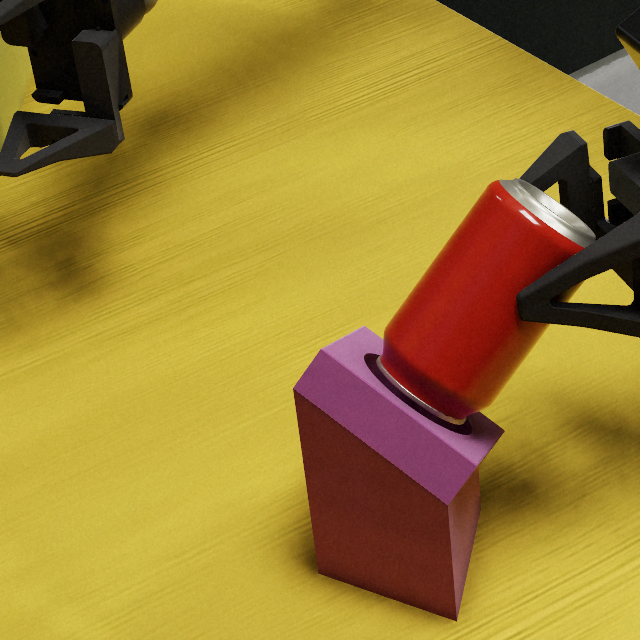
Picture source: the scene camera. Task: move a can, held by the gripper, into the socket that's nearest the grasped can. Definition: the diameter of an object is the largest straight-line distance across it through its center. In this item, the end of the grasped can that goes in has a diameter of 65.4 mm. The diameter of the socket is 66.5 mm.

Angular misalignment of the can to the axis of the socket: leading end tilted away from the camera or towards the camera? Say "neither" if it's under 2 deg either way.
neither
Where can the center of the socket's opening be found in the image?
(418, 393)
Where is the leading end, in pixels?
(419, 392)
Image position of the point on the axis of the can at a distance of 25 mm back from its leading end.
(448, 352)
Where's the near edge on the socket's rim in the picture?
(409, 406)
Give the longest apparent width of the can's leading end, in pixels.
108
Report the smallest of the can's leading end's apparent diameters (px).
24
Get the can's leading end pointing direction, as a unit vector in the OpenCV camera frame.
[-0.56, 0.80, 0.22]
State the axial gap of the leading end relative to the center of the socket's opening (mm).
2.3
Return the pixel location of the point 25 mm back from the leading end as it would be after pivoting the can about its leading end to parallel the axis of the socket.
(448, 352)
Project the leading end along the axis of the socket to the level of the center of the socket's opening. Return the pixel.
(416, 395)
